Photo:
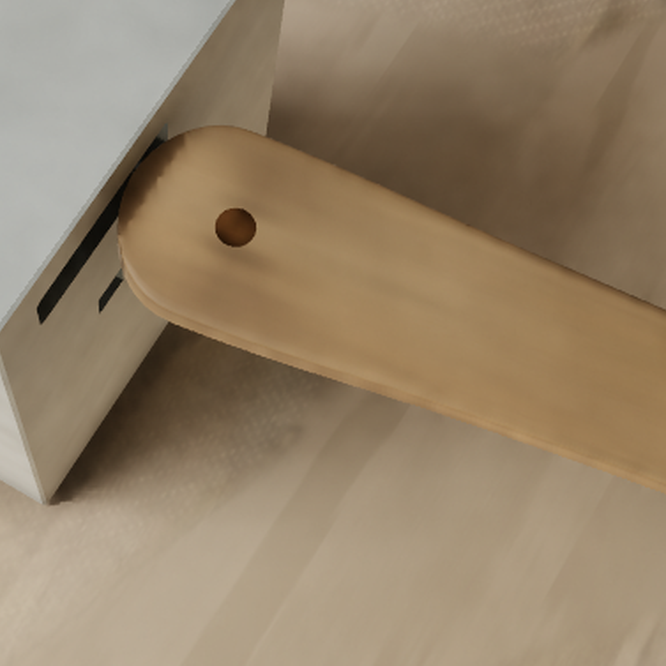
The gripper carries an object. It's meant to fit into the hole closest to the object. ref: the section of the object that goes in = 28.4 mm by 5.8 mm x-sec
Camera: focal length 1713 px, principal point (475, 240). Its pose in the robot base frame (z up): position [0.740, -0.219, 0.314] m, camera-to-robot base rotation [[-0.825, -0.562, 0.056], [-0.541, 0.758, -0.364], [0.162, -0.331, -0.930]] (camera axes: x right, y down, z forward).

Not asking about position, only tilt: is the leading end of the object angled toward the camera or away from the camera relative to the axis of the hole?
toward
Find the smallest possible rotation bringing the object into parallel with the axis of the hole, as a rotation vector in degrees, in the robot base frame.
[0, 2, -10]
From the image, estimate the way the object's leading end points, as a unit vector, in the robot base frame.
[0.97, 0.24, 0.04]
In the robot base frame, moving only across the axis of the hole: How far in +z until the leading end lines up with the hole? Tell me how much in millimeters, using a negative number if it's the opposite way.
-3.2
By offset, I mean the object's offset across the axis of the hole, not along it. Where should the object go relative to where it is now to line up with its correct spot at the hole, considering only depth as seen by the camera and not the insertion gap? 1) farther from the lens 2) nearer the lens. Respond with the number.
1
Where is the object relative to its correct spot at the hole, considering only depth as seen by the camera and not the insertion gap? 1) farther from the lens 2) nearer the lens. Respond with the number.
2
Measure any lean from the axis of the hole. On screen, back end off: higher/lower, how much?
Higher, 9°
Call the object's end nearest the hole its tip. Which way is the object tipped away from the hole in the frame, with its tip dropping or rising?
dropping
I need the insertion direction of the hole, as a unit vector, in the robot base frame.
[1.00, 0.08, 0.00]
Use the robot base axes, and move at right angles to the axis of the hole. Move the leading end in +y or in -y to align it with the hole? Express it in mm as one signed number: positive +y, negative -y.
4.4
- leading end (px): (126, 191)
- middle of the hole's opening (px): (104, 222)
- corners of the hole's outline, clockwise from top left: (167, 119), (167, 145), (40, 327), (35, 306)
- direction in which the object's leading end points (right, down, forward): [-0.92, -0.37, -0.07]
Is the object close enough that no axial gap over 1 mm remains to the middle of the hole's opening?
yes
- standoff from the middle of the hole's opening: 0.8 mm
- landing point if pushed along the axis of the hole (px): (121, 188)
